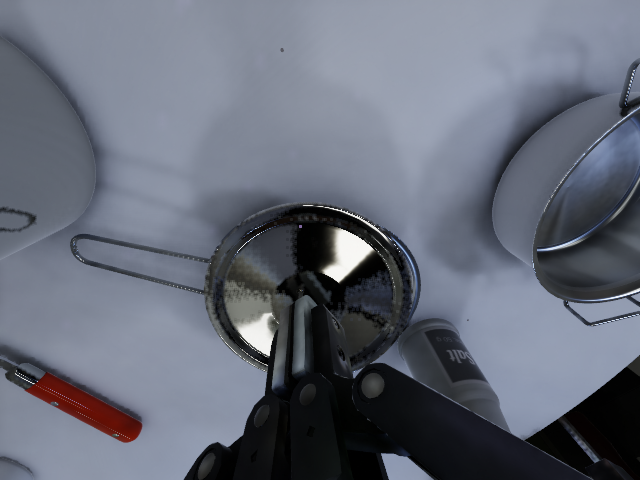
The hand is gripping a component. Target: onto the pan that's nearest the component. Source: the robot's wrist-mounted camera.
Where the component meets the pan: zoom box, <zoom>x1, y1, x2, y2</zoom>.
<zoom>170, 50, 530, 410</zoom>
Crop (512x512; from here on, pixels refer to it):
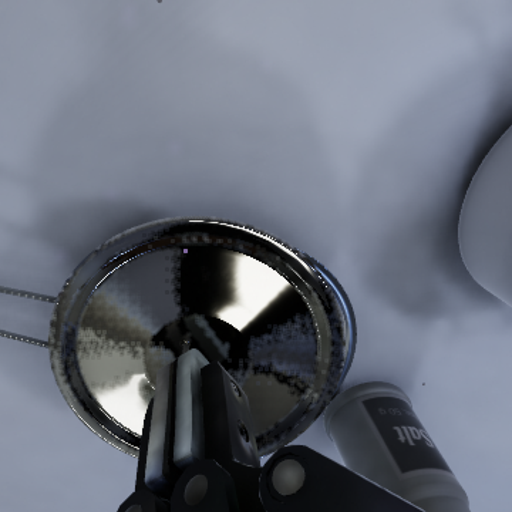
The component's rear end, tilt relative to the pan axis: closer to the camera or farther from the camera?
closer
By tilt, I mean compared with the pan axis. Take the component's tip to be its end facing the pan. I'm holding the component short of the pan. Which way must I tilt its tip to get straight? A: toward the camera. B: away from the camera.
A
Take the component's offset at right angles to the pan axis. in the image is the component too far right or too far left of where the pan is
too far left
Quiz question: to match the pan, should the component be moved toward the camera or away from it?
Away from it
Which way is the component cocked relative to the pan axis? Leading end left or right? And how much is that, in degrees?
3° right
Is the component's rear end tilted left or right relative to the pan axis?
left
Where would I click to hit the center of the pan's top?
(222, 360)
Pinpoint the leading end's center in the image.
(207, 355)
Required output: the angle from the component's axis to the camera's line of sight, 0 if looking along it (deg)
34
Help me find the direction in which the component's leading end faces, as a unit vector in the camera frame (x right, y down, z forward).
[-0.01, -0.36, 0.93]
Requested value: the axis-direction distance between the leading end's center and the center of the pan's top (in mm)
6.0
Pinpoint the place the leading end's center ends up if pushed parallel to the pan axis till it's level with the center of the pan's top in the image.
(206, 343)
